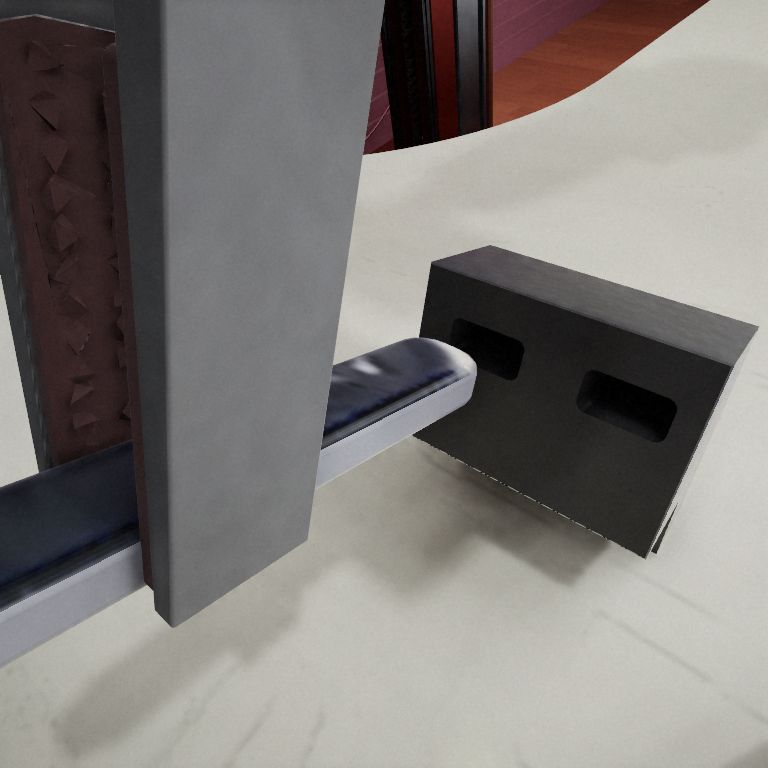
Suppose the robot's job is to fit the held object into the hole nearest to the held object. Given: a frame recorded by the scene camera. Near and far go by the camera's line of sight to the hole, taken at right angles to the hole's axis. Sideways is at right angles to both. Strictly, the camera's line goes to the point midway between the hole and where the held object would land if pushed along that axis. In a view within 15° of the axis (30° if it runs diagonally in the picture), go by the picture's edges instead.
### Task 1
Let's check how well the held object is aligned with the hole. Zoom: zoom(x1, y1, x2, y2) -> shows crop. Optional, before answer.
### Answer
zoom(240, 230, 530, 520)
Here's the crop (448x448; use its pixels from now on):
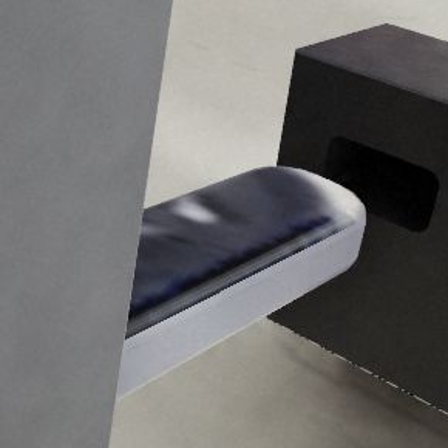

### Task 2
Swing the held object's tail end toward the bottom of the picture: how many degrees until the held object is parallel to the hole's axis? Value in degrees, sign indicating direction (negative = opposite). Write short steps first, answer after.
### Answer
Leading end at (326, 206)
30 mm back along its center line: (180, 272)
If it were straight, that would be at (184, 281)
The difference has a component of 9.4 px toward the top of the picture
At about 8.85 px/mm, that's 9.4 / 8.85 = 1.1 mm
Its tail end leans asin(1.1 / 30) = 2° that way, so its leading end points toward the bottom of the picture
Final answer: +2

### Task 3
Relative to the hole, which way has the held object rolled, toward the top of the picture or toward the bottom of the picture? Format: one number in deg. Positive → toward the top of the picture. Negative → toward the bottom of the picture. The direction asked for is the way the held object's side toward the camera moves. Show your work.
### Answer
Across its leading end, its midline runs from (319, 234) to (332, 177)
Matched to the hole, that would run from (320, 234) to (332, 177)
So it's rolled about 1° toward the bottom of the picture
Final answer: -1

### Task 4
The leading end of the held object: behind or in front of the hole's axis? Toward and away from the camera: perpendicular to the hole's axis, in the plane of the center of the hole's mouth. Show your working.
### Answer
Leading end at (326, 206), hole at (377, 183)
Gap along the axis ≈ 18.4 mm
Pushed straight in, it lands at (390, 171)
Its miss has a component of 17.4 px toward the viewer
Scale that way ≈ 5.6 px/mm
Offset = 17.4 / 5.6 = 3.1 mm
Final answer: in front

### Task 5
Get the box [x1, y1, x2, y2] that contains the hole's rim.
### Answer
[319, 132, 442, 237]

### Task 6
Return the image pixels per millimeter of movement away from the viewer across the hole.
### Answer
5.5

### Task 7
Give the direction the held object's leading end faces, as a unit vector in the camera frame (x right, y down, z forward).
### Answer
[0.63, -0.28, 0.73]

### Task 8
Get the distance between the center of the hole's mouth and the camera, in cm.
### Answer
14.2 cm

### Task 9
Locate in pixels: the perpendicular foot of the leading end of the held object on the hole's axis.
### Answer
(312, 218)
